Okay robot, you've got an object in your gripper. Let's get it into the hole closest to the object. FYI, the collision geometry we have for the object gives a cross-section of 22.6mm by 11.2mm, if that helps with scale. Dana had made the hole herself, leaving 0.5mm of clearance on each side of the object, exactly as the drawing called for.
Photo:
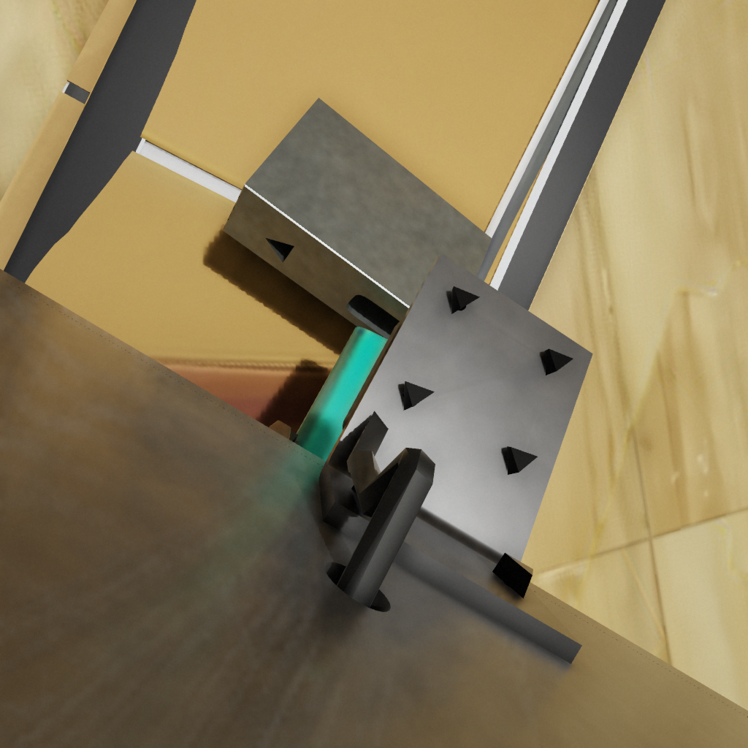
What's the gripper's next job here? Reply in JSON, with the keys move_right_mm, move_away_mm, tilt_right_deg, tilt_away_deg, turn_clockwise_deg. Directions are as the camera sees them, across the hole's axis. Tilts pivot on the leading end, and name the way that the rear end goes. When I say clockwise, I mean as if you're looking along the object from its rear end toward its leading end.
{"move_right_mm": -5.7, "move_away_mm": 1.7, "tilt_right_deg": 1, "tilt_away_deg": 1, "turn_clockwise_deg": 14}
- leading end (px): (384, 344)
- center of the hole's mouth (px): (378, 319)
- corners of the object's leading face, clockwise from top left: (360, 320), (418, 351), (408, 367), (352, 338)
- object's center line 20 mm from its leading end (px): (361, 390)
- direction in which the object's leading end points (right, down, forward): [0.37, -0.74, 0.56]
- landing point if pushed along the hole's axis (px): (394, 324)
